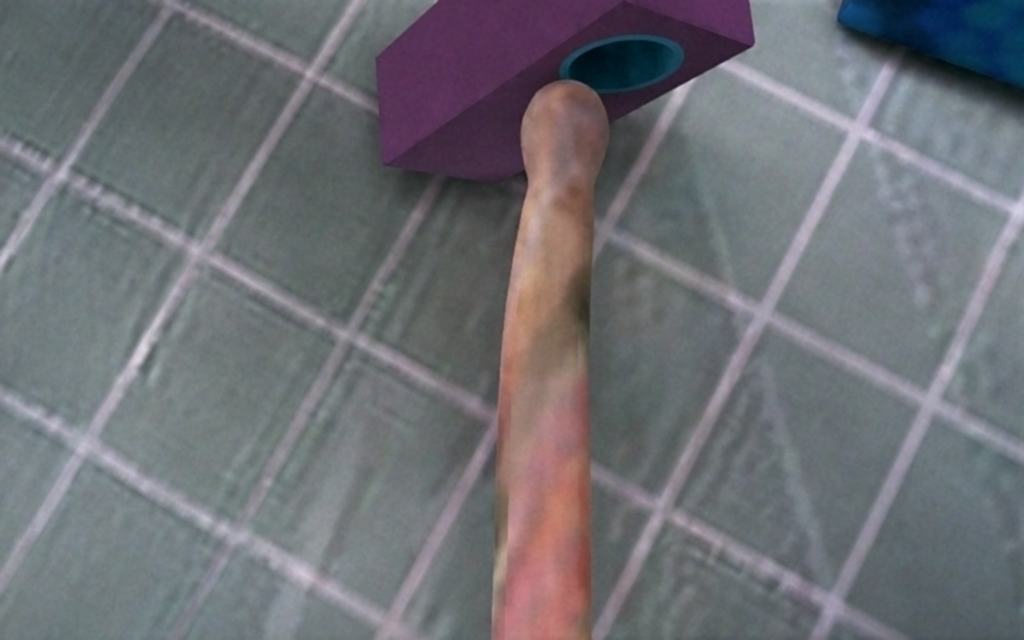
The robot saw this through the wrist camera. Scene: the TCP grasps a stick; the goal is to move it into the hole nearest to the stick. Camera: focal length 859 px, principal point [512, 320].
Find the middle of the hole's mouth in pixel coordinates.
[621, 65]
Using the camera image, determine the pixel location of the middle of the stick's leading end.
[566, 84]
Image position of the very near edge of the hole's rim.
[620, 40]
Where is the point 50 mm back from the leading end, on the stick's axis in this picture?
[560, 389]
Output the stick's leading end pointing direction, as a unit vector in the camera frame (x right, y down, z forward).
[0.03, -0.98, 0.19]
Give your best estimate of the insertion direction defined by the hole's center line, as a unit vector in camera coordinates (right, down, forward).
[-0.09, -0.98, 0.17]
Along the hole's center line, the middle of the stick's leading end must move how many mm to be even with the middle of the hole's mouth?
2.1 mm
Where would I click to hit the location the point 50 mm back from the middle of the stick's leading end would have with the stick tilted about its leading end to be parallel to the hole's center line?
[598, 389]
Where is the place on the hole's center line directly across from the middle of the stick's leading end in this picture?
[622, 78]
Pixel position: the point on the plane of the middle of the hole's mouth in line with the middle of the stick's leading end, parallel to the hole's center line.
[565, 71]
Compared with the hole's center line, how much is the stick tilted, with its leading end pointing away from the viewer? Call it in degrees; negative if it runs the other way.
2.2
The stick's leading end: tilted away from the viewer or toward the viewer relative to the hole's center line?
Away
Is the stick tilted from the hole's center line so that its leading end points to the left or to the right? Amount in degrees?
Right, 6.4 degrees
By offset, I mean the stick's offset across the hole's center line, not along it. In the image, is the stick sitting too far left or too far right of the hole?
Left
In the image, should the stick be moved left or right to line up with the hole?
Right
